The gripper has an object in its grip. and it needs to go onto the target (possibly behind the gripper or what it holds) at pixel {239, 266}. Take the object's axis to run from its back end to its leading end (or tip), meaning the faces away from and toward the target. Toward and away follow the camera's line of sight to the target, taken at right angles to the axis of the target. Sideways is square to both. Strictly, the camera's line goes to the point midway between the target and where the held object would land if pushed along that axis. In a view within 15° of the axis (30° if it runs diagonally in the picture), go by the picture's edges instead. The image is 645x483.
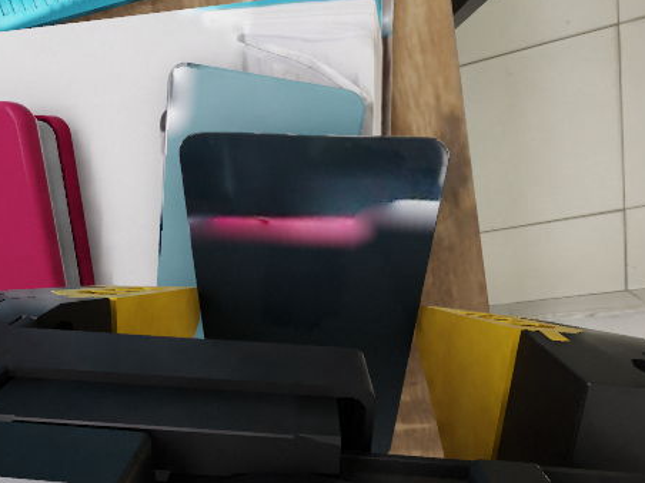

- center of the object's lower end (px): [306, 328]
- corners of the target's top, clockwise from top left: [166, 57], [370, 92], [296, 428], [149, 386]
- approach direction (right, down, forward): [0.16, -0.26, 0.95]
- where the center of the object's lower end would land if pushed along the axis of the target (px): [311, 306]
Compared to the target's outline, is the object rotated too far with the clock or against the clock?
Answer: against
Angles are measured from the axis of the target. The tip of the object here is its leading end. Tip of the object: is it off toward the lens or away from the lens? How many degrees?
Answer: Toward the lens, 6°
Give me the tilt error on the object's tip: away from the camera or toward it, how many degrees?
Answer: Toward the camera, 6°
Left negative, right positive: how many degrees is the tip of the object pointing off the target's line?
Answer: -9°
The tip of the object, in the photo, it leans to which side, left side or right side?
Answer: left
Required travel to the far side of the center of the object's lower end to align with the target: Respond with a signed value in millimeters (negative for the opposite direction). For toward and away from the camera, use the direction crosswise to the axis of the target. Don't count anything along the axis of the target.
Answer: -2.2
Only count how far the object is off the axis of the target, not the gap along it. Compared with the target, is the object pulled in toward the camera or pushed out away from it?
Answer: Pushed out
